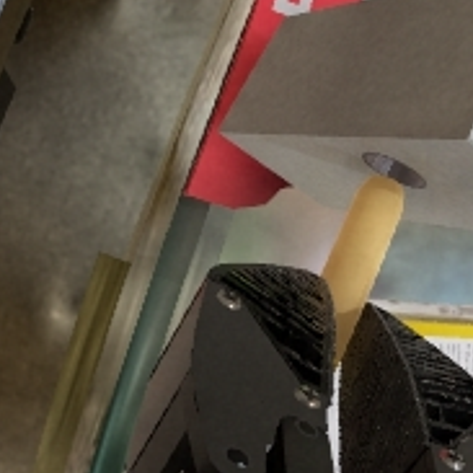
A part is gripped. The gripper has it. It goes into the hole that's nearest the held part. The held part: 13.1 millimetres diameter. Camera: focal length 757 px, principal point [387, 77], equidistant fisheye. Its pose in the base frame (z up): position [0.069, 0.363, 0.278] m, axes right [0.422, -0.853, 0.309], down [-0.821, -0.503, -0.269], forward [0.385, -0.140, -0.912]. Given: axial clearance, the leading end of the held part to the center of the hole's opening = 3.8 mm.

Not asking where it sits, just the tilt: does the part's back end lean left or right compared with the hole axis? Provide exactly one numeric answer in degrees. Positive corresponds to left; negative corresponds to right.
-3

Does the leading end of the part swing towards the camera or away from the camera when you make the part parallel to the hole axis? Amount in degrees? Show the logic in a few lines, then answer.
If it were straight, the part would be seen about 75° from end-on
It's seen about 63° from end-on
Its back end leans 75 - 63 = 12° towards the camera, so its leading end points away from the camera
Answer: towards, 12°

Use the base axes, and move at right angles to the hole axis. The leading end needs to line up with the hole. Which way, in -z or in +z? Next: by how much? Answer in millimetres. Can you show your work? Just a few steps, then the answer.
Move right ≈ 0.3 mm, along [0.00, -0.98, 0.22]
Move away from the camera ≈ -3.0 mm, along [0.00, -0.22, -0.98]
z: 0.3 × 0.22 + -3.0 × -0.98 = 3.0 mm
Answer: +z, 3.0 mm

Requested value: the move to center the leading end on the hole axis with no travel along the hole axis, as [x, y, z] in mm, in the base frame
[0.0, 0.4, 2.9]

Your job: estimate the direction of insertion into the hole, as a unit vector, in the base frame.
[1.00, 0.00, 0.00]
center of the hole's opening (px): [394, 170]
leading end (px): [386, 185]
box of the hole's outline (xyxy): [366, 154, 422, 186]
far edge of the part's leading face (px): [382, 193]
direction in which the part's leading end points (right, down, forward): [0.34, -0.75, 0.57]
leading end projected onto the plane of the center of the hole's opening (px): [392, 173]
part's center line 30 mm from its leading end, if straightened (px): [336, 285]
